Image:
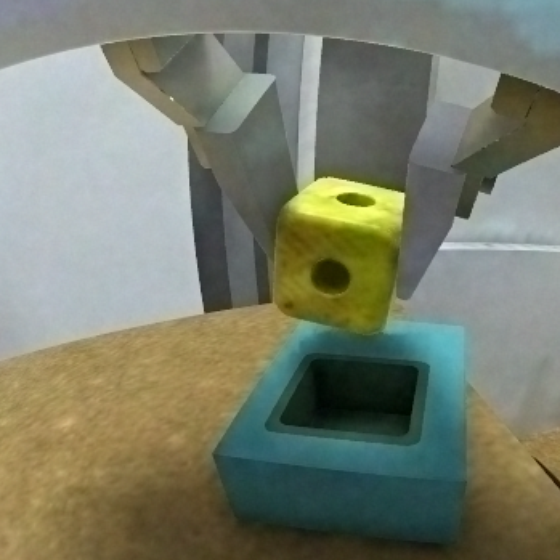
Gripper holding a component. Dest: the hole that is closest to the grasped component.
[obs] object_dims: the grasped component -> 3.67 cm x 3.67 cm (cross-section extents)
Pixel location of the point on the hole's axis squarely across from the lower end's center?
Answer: [351, 330]

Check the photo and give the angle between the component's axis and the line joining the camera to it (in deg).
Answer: 57°

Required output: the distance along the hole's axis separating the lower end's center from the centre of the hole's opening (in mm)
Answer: 21.7 mm

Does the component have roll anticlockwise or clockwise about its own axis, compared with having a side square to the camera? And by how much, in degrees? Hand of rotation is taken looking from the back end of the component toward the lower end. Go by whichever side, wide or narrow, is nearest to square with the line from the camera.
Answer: Clockwise, 12°

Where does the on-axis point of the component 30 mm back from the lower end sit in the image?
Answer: [352, 218]

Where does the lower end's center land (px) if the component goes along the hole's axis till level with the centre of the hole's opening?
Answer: [342, 354]

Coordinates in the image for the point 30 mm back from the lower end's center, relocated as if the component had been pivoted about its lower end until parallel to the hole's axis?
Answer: [340, 212]

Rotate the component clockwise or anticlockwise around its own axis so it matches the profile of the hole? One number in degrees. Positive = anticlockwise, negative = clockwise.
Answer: 1

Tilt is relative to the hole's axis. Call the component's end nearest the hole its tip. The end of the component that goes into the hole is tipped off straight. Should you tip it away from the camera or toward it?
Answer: toward

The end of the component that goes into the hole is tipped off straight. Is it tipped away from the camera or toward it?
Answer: away

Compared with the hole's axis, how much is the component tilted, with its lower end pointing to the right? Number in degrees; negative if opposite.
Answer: -8

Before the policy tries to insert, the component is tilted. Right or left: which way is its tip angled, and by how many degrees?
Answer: Left, 8 degrees

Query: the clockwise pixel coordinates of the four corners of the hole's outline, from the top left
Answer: [313, 357], [419, 366], [407, 437], [276, 424]

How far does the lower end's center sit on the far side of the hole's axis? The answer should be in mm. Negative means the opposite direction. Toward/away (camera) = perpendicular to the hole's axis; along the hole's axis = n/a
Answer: 24.7

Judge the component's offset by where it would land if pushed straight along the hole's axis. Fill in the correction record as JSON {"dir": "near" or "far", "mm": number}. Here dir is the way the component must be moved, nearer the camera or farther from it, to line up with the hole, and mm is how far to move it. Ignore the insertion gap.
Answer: {"dir": "near", "mm": 24.7}

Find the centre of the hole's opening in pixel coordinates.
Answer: [353, 392]

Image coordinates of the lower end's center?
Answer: [340, 299]
